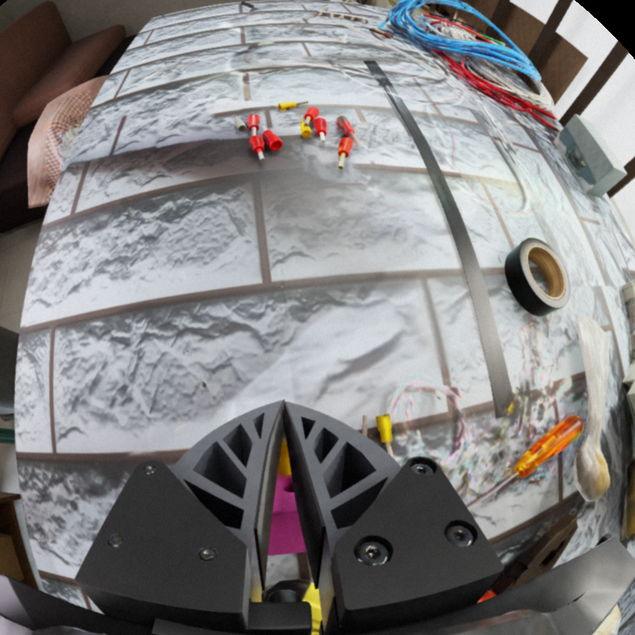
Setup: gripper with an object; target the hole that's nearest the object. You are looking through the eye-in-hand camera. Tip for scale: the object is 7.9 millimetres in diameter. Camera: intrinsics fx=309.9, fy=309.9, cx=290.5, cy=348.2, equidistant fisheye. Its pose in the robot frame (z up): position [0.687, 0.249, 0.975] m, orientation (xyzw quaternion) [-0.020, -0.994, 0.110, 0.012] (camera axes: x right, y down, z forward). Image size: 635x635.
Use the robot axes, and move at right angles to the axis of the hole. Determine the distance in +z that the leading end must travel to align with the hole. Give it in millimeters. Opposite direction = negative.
7.7
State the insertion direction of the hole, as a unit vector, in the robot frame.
[0.00, 0.87, -0.49]
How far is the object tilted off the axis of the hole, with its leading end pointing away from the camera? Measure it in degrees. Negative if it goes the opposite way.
0.0
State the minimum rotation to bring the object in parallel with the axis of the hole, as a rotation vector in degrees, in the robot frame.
[0, 0, 0]
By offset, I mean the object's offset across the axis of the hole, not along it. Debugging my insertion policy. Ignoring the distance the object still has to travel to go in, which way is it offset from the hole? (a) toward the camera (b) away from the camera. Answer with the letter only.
b
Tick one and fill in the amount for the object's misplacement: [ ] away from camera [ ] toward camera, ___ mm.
Away from camera, 8.8 mm
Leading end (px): [286, 470]
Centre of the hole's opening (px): [291, 484]
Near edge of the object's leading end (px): [286, 476]
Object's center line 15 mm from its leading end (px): [284, 441]
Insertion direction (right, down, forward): [0.03, 0.96, 0.29]
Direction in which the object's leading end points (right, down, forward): [0.04, 0.96, 0.29]
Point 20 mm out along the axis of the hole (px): [290, 444]
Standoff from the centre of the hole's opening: 0.8 mm
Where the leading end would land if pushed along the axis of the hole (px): [286, 471]
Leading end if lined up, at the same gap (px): [291, 483]
